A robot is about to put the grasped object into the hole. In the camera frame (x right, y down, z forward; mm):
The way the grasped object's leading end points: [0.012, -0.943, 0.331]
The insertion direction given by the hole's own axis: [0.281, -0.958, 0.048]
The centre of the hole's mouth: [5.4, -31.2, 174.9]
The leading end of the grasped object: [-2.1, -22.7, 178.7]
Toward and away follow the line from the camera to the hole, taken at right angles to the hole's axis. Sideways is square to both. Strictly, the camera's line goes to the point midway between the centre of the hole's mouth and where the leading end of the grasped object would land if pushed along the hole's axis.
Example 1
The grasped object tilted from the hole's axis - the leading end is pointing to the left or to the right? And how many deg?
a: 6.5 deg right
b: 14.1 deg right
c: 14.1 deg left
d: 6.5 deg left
c

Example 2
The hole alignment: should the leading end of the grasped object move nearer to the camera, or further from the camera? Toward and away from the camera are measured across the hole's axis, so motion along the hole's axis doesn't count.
nearer

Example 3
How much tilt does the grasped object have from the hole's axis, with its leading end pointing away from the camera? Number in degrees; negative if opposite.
+17.7

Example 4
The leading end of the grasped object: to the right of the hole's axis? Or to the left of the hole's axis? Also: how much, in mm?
4.7 mm left
